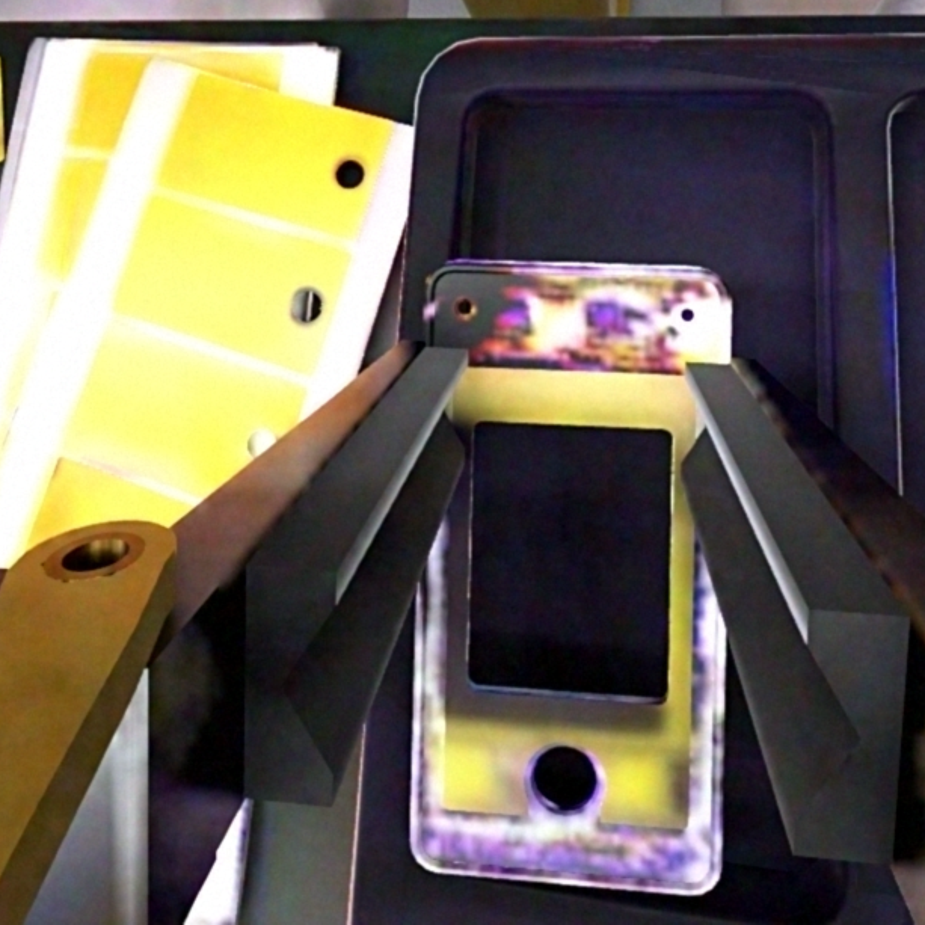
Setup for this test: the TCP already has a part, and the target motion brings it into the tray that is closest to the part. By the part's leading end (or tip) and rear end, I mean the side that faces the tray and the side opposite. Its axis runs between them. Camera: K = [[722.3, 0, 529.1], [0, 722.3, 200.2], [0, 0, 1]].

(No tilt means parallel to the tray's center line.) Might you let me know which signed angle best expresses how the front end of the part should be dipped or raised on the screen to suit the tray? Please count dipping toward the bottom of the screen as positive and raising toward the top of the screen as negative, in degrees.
+9°
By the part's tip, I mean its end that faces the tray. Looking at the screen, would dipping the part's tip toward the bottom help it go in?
Yes
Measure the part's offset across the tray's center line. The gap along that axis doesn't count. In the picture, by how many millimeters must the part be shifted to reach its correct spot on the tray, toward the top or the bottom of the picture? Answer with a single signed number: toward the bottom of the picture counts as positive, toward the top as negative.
-15.4 mm
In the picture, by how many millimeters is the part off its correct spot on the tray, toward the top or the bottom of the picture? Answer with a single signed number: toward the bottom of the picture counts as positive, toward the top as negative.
+15.4 mm
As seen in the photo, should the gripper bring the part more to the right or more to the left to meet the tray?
It should bring it more to the right.
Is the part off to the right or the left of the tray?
It's off to the left.
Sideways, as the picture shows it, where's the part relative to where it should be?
Too far left
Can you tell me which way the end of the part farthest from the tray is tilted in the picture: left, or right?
Right
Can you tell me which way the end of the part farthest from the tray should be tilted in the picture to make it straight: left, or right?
Left
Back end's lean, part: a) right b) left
a
